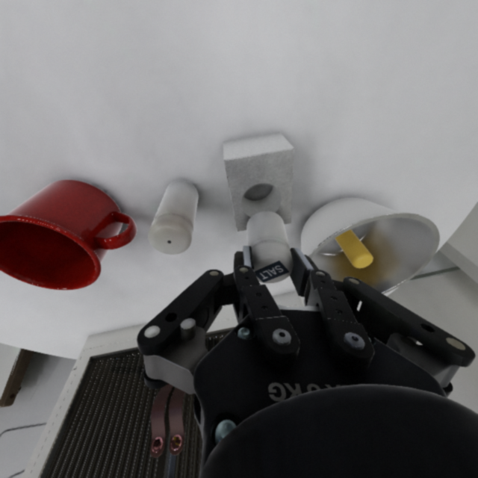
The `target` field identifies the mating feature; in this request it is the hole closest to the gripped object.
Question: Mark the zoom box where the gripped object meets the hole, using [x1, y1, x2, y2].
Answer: [170, 150, 330, 310]
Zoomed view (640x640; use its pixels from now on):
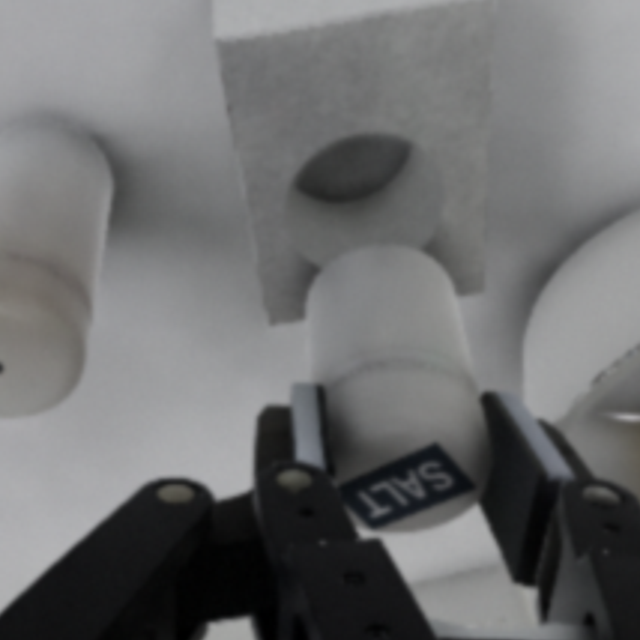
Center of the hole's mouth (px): (364, 208)
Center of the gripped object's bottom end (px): (379, 300)
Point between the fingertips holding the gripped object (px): (394, 434)
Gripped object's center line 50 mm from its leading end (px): (397, 449)
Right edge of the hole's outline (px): (443, 183)
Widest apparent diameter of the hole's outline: 163 px
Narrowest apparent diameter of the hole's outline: 137 px
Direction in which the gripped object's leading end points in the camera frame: [0.02, -0.67, 0.74]
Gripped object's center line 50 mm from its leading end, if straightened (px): (420, 445)
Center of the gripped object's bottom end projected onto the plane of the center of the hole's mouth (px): (375, 286)

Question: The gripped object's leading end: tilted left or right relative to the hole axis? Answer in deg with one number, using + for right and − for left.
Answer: 5

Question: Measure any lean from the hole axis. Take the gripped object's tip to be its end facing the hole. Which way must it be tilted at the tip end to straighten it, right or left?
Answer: left

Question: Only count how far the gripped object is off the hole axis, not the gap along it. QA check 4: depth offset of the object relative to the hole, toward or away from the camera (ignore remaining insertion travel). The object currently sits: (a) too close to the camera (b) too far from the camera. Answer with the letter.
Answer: b
